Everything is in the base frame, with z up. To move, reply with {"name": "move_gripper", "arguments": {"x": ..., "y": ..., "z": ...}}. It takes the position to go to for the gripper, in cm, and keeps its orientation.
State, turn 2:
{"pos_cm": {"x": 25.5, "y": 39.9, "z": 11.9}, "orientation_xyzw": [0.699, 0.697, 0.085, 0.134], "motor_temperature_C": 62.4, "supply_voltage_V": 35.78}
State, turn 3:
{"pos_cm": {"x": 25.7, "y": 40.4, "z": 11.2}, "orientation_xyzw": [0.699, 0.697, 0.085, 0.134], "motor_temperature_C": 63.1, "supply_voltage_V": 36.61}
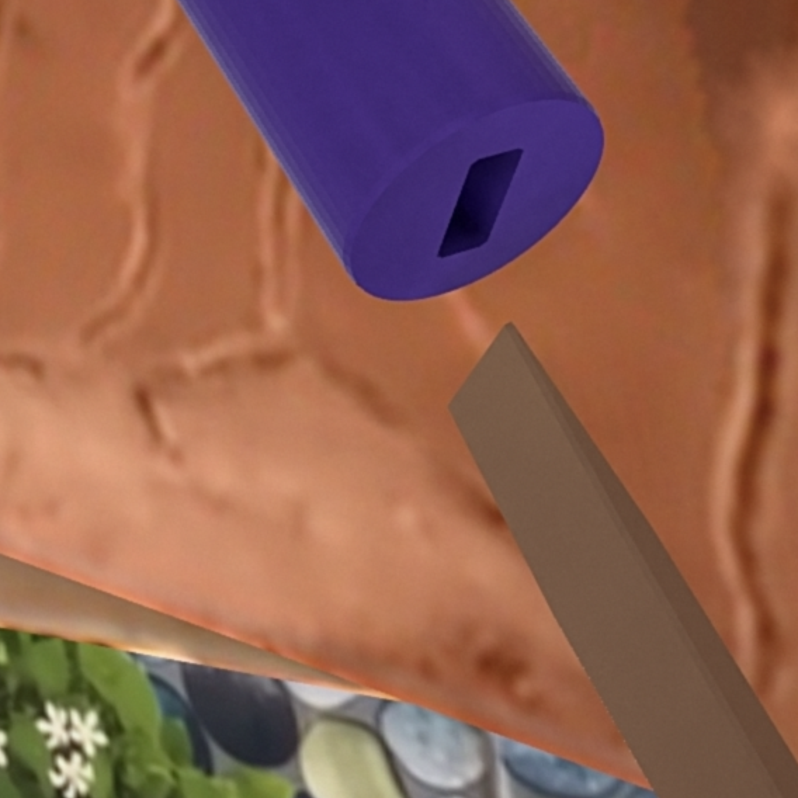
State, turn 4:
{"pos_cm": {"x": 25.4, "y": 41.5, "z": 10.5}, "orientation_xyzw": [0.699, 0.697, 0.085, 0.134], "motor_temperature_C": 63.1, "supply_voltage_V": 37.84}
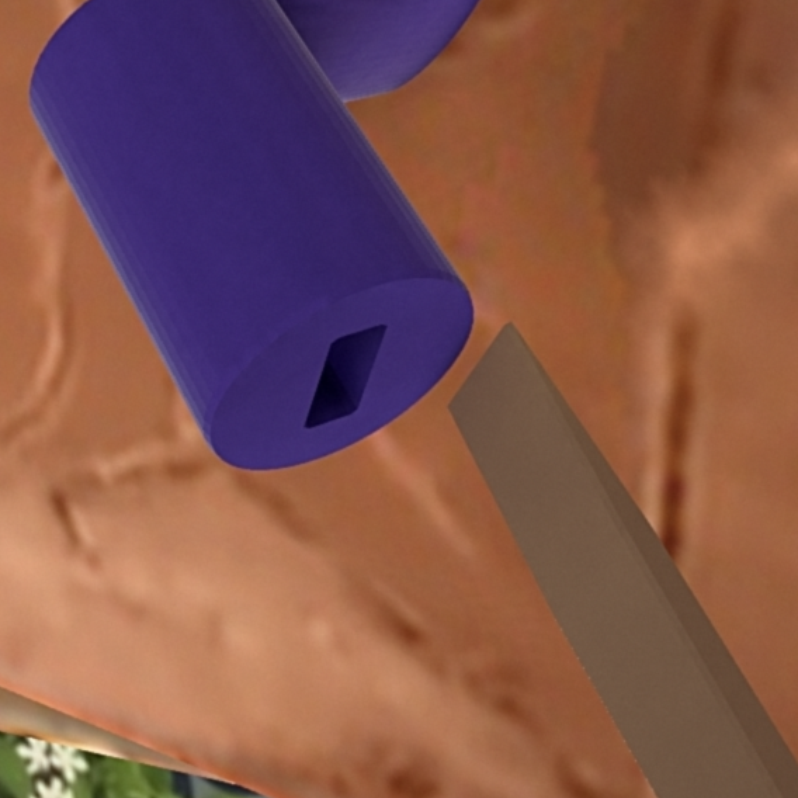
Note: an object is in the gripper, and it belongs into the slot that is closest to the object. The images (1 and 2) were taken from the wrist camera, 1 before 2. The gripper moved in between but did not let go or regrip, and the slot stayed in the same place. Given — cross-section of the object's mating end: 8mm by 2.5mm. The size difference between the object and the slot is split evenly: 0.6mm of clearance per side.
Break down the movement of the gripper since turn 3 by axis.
{"x": -0.3, "y": 1.1, "z": -0.7}

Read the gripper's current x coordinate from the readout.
25.4

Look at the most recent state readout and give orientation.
[0.699, 0.697, 0.085, 0.134]
